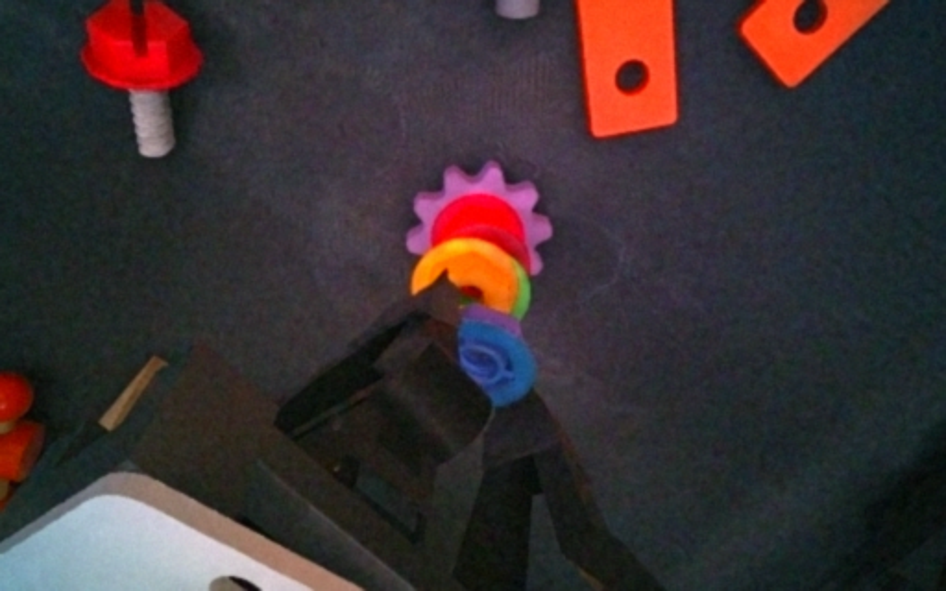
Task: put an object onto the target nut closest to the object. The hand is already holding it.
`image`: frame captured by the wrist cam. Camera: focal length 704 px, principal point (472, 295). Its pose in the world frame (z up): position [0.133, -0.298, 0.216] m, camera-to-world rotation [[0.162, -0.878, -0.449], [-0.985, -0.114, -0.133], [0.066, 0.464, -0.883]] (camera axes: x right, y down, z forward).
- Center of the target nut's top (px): (467, 305)
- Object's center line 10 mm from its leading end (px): (477, 360)
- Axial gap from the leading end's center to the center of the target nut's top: 9.4 mm
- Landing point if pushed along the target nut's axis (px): (480, 321)
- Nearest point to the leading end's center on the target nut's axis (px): (469, 320)

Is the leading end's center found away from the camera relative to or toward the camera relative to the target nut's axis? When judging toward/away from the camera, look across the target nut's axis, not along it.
Away

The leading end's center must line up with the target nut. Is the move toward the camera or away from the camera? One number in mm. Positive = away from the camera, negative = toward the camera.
-6.4

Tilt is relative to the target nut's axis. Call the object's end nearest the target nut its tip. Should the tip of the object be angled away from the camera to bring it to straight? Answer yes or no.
yes

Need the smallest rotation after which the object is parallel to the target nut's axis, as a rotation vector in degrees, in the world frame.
[12, 14, 0]

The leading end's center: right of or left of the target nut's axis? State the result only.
Right

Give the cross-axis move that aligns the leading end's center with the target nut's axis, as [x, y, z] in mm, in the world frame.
[5.2, 5.0, 0.0]

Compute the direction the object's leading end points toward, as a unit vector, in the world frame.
[0.23, -0.21, -0.95]

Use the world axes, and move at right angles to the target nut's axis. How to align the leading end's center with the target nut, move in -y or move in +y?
+y

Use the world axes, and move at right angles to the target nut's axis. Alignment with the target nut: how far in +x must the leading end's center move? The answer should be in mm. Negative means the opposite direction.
5.2
